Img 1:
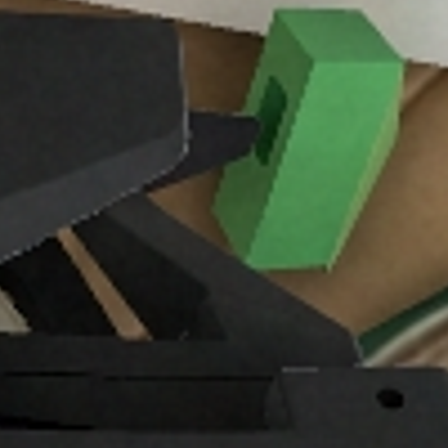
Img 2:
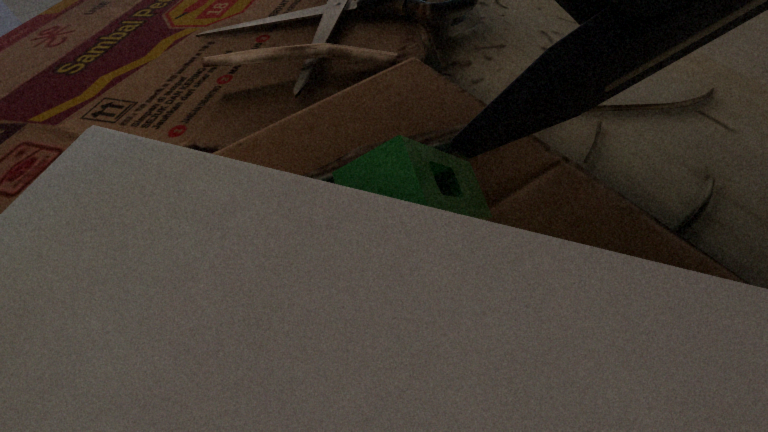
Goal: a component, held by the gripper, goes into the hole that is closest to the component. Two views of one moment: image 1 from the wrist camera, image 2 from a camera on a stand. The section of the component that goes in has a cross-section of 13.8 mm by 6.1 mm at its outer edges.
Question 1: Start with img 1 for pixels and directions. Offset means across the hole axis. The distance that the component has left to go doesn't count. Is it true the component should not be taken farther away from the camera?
No
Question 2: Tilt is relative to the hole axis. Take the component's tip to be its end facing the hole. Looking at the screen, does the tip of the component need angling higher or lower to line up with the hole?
Lower
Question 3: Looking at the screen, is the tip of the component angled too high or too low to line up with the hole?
Too high
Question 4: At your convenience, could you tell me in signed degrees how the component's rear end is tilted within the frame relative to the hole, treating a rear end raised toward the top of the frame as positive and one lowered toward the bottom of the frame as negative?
-7°
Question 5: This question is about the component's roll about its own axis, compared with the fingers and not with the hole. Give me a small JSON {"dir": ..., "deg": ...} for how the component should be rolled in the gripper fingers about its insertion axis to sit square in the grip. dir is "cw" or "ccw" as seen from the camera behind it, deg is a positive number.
{"dir": "ccw", "deg": 9}
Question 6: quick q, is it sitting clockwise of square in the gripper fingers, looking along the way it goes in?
yes
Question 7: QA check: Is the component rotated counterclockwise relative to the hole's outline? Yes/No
No
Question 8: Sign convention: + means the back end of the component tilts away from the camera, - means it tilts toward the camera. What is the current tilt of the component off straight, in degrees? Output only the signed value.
-3
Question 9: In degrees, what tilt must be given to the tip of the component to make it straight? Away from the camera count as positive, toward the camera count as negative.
-3°
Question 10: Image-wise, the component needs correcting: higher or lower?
Higher
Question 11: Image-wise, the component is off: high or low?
Low
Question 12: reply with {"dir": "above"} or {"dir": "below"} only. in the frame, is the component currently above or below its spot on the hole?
{"dir": "below"}
